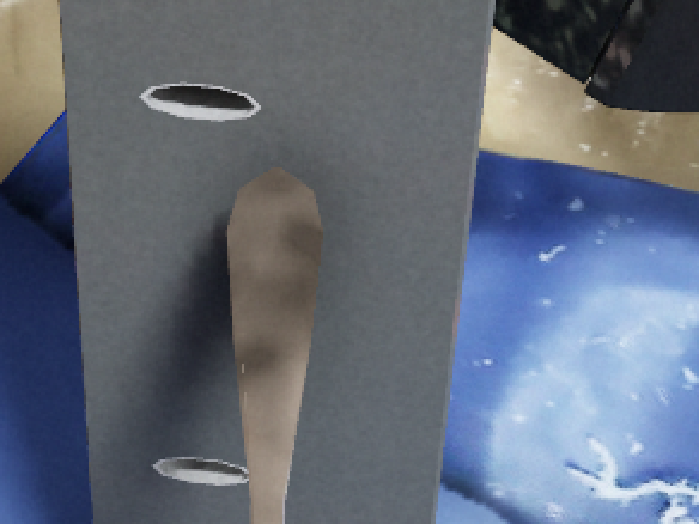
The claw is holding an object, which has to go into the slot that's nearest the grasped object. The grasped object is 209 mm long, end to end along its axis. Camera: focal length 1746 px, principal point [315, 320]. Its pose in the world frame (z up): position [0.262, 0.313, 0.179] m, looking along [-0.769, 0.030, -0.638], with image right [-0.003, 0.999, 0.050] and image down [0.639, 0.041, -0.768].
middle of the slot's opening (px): [200, 101]
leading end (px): [276, 170]
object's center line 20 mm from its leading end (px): [273, 312]
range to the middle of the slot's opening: 18.1 cm
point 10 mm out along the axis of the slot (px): [184, 156]
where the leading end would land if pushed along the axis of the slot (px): [280, 154]
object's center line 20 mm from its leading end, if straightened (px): [249, 290]
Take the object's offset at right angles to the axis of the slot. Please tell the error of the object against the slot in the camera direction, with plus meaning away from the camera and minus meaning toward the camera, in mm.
+3.7 mm
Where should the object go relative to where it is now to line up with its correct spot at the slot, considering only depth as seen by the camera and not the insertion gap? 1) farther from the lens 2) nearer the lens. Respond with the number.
2
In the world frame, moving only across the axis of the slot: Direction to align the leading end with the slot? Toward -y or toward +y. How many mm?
8.4 mm -y
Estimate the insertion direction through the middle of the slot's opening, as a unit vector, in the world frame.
[-0.99, 0.11, 0.00]
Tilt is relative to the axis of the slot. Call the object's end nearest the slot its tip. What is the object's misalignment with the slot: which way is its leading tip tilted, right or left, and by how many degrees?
Left, 8 degrees
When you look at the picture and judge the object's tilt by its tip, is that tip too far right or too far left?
The tip is too far left.
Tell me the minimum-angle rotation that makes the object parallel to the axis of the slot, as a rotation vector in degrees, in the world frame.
[-1, -8, -7]
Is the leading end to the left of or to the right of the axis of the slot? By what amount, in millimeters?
9.3 mm right
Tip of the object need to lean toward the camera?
No
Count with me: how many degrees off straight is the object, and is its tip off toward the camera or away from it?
6 degrees, toward the camera.
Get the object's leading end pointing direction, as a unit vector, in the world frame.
[-0.99, -0.01, 0.13]
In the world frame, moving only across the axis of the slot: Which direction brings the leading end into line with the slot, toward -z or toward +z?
+z
